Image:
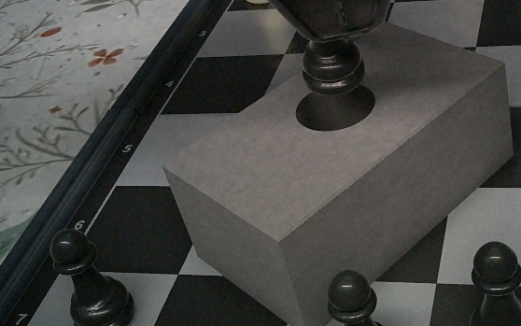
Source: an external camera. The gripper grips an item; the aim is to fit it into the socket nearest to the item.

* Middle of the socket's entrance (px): (335,106)
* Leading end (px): (334,76)
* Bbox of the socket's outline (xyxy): [295, 82, 375, 131]
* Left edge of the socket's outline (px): (295,115)
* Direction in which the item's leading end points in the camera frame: [0.13, 0.75, 0.65]
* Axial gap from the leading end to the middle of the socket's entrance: 7.7 mm
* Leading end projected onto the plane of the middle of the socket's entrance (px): (342,108)
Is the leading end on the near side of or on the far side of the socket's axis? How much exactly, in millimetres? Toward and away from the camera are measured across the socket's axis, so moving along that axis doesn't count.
Near side, 1.2 mm
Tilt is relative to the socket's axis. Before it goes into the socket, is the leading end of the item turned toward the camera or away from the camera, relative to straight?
away
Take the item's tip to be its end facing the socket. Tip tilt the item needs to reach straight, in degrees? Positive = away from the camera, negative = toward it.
-6°
